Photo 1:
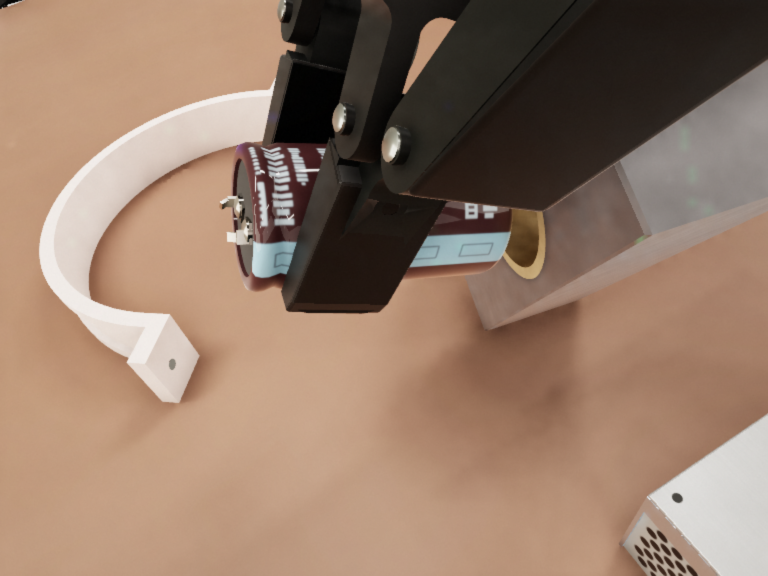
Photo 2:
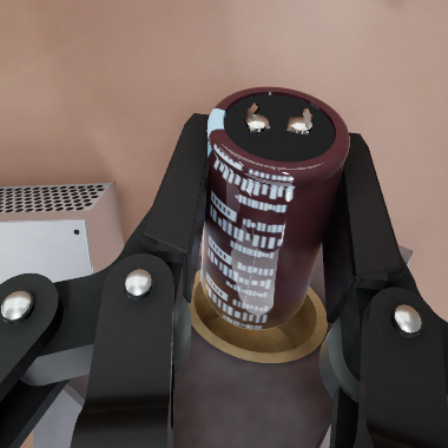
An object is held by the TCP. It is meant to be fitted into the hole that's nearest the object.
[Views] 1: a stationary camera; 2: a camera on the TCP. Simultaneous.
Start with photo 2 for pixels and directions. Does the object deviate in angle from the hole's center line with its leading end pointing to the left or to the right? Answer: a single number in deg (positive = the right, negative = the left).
0
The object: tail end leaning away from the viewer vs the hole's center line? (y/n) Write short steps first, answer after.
If it were straight, the object would be seen about 55° from end-on
It's seen about 33° from end-on
Its tail end leans 55 - 33 = 22° toward the viewer, so its leading end points away from the viewer
Final answer: No
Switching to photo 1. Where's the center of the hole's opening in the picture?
(504, 198)
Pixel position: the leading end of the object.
(477, 211)
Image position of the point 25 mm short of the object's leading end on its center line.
(390, 214)
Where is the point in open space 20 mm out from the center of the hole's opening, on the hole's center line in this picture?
(433, 220)
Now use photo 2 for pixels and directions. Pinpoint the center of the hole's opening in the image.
(255, 302)
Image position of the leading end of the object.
(253, 278)
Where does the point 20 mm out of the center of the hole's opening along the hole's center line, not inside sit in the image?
(265, 245)
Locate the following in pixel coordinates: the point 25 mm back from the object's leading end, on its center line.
(262, 225)
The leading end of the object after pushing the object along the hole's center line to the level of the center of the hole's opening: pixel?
(249, 302)
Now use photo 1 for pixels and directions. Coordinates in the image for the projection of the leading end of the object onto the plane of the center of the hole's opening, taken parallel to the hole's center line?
(507, 202)
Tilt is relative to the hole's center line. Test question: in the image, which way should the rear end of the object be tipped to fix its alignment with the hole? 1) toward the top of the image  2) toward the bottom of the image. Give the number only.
2
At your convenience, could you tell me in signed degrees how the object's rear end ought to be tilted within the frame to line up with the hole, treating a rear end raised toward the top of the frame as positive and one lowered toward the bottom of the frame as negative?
-14°
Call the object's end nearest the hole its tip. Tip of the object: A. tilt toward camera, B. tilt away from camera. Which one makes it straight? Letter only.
A
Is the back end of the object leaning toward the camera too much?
Yes
